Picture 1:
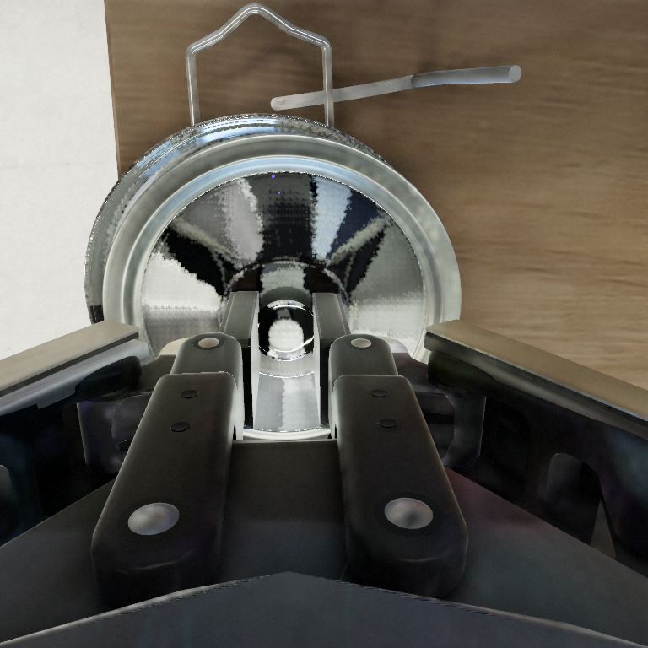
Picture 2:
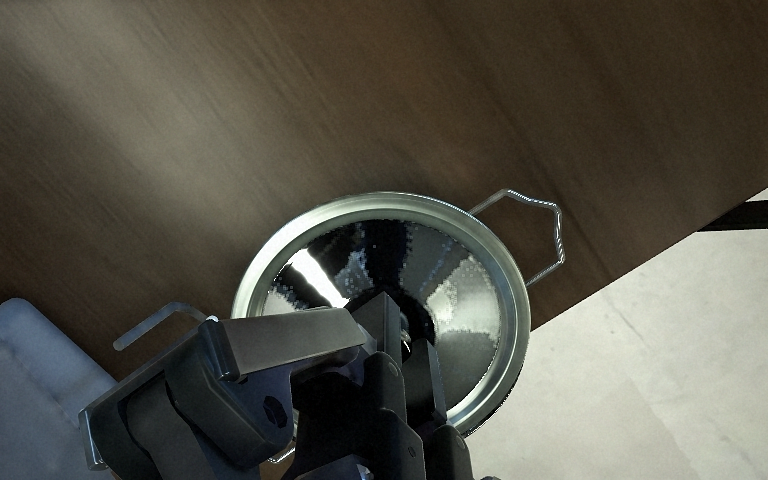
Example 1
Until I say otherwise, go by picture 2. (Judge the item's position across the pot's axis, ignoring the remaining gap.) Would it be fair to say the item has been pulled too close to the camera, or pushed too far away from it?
pulled
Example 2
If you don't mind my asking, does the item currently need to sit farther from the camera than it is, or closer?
farther
